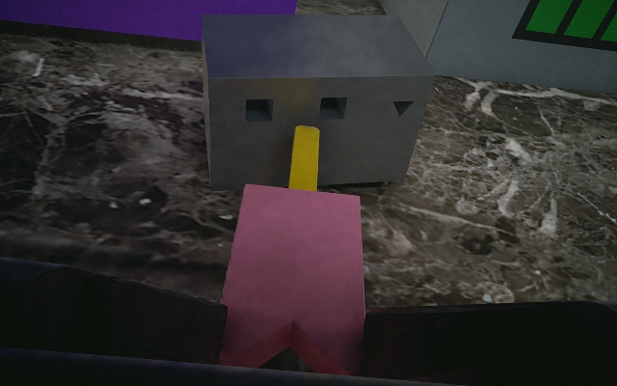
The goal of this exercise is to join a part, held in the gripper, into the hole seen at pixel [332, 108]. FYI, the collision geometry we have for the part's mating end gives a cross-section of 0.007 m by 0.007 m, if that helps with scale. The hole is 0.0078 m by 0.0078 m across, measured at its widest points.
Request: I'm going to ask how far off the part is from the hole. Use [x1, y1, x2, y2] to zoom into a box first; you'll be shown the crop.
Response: [240, 60, 390, 210]
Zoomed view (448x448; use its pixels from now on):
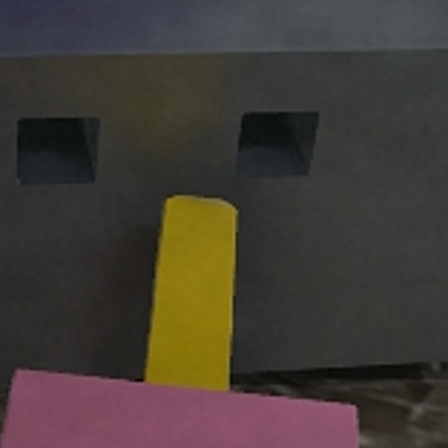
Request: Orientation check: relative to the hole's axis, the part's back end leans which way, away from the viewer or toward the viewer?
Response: toward
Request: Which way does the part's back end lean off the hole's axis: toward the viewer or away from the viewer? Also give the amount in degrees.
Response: 9 degrees toward
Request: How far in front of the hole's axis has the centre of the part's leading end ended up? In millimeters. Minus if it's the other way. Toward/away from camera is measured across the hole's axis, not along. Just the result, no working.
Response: -0.5
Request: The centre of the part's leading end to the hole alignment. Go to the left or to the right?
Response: right
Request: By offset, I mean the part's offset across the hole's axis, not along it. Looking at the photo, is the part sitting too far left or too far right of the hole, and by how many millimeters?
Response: Too far left, 9.5 mm
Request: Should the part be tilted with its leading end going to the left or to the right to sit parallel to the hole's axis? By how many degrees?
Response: 11 degrees left
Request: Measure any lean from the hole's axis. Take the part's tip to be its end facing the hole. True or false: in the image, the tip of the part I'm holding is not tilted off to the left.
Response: True
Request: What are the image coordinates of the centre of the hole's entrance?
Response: (276, 145)
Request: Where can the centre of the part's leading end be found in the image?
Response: (198, 216)
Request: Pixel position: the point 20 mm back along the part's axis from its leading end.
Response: (188, 341)
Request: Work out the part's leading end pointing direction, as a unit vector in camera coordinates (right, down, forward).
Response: [0.04, -0.63, 0.78]
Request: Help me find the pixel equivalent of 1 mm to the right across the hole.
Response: 10.1
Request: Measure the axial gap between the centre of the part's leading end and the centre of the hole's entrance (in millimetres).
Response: 5.9
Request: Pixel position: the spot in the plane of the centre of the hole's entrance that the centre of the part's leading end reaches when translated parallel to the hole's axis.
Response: (186, 180)
